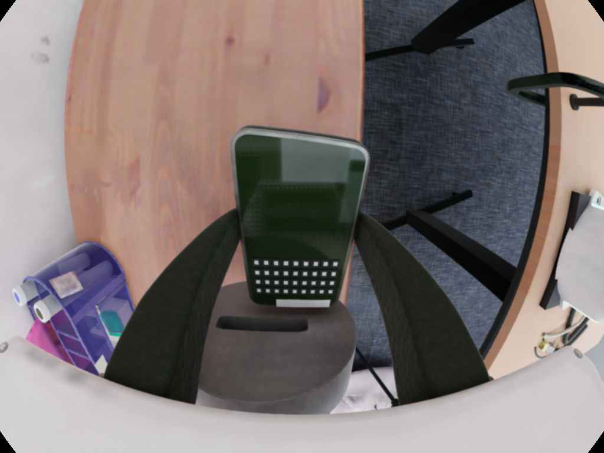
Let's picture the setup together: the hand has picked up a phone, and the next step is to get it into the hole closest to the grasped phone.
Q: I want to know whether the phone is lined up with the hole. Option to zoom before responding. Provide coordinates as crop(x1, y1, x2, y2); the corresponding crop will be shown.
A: crop(180, 120, 460, 400)
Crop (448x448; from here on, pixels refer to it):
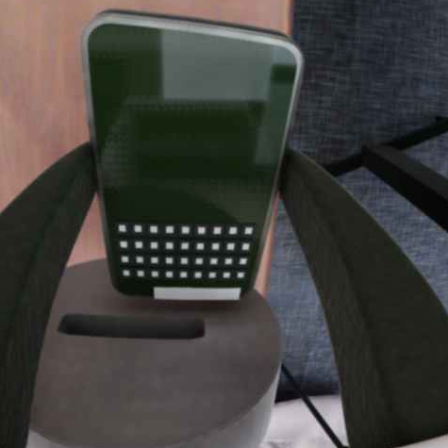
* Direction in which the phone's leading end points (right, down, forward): [-0.02, 0.85, 0.53]
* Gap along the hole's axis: 9 mm
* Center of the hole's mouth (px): (130, 327)
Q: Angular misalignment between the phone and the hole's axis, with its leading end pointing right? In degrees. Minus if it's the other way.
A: 0
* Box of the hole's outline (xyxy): [58, 313, 205, 339]
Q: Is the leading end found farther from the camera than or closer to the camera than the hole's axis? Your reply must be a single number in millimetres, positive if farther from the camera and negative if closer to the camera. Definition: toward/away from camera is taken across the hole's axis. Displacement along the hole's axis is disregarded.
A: 10
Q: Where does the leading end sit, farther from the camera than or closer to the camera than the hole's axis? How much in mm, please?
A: Farther, 10 mm
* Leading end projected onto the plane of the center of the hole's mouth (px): (184, 308)
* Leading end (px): (184, 290)
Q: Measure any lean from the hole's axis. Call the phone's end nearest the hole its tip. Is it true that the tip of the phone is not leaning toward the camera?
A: Yes
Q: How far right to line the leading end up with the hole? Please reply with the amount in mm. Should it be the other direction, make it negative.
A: -22
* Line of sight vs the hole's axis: 51 deg
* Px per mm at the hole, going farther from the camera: 1.6
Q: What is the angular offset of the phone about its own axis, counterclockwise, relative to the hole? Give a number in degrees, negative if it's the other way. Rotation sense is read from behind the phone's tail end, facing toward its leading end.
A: 1
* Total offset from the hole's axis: 24 mm
